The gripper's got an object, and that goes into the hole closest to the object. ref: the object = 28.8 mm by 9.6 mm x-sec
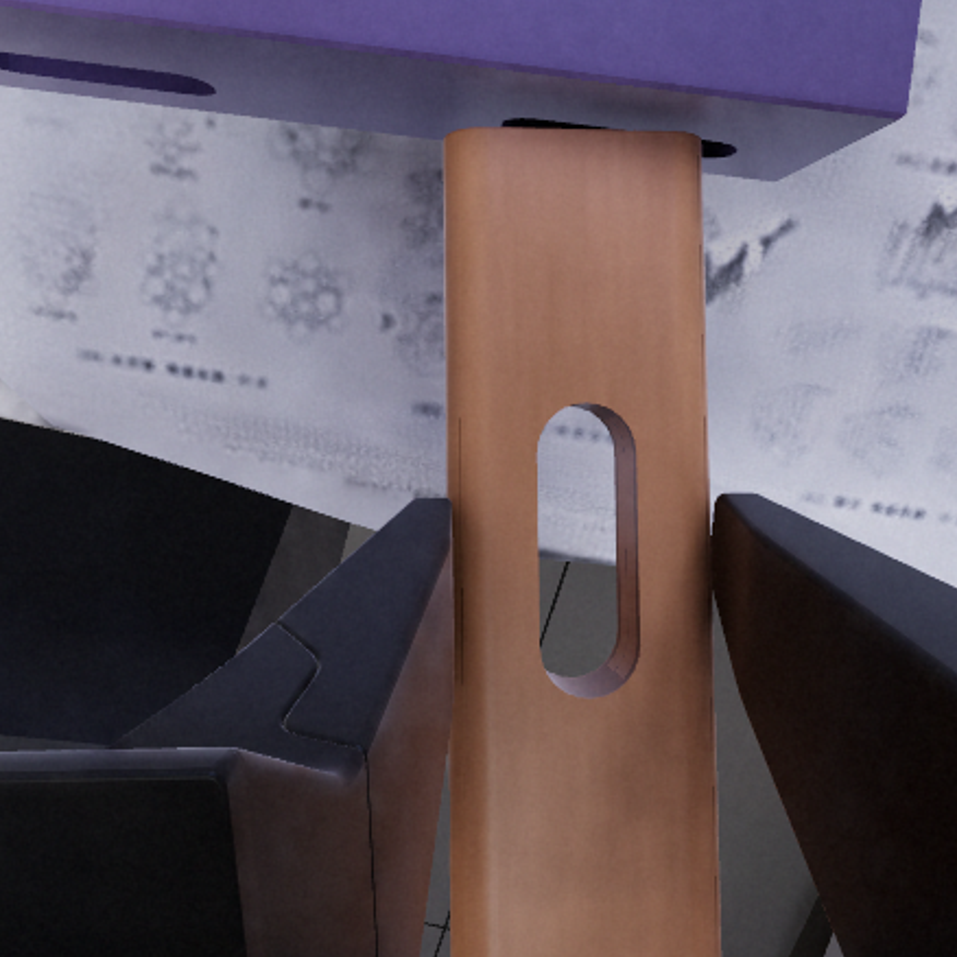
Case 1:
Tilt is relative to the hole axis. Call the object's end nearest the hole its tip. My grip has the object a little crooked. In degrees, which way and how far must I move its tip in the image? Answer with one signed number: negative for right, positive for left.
-8°

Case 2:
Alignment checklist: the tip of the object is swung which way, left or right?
left

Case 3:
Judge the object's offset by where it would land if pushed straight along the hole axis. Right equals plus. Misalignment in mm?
-5.3 mm

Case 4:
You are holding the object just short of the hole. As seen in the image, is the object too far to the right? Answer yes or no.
No

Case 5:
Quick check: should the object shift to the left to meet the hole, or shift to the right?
It should shift to the right.

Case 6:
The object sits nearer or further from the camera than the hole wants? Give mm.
Nearer, 13.9 mm.

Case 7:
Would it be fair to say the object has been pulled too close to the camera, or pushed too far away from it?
pulled

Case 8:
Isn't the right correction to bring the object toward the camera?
No

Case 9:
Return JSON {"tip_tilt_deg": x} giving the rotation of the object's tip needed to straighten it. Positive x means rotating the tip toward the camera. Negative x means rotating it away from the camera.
{"tip_tilt_deg": 5}

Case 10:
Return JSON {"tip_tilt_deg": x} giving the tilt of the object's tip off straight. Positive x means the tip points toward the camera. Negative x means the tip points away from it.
{"tip_tilt_deg": -5}

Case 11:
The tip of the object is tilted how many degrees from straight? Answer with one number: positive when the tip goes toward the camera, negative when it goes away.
-5°
